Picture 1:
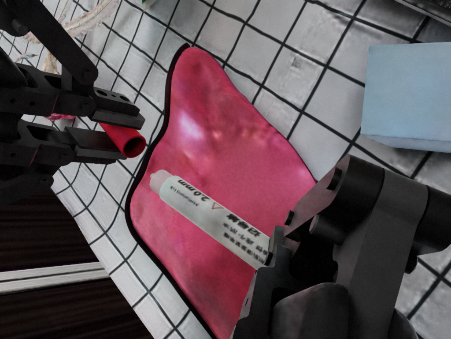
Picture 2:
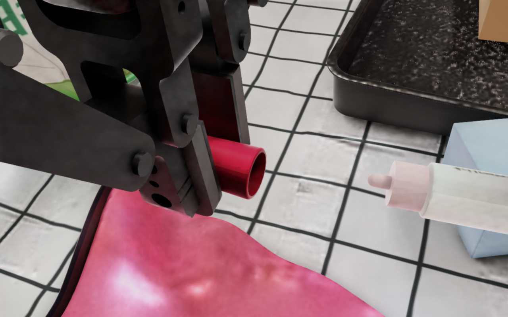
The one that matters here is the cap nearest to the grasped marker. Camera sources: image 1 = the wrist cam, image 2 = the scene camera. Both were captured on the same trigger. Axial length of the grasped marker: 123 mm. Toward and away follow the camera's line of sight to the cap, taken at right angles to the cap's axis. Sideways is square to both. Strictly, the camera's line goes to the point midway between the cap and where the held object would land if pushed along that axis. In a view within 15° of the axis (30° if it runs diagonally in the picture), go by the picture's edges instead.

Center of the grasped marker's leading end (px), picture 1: (151,174)
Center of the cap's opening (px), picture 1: (134,147)
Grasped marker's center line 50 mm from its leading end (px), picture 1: (217,221)
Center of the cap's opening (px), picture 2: (257,174)
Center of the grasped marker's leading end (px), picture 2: (367,178)
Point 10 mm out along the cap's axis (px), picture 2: (288,182)
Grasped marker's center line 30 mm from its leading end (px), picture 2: (483,200)
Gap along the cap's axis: 33 mm
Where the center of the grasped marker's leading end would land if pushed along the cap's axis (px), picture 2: (257,150)
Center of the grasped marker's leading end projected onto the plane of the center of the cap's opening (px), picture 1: (123,142)
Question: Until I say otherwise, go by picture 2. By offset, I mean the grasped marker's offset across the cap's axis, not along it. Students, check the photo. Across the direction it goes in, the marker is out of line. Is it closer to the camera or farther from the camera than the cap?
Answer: Closer
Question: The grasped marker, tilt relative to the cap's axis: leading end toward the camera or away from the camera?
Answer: Toward
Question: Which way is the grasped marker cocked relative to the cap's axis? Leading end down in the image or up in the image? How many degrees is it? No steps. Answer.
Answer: Down, 4°
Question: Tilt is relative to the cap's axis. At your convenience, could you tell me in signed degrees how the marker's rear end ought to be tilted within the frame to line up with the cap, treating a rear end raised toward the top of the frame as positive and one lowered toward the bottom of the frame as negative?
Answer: -4°
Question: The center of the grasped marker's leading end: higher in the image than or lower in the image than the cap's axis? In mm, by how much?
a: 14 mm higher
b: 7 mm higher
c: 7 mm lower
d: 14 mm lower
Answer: b
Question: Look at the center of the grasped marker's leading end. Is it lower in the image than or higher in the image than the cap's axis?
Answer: Higher
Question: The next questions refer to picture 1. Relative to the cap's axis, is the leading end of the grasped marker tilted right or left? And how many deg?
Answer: Left, 10°
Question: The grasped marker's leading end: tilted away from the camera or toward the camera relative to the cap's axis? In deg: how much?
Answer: Away, 1°
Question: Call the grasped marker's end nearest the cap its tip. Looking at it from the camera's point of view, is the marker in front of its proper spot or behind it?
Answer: front
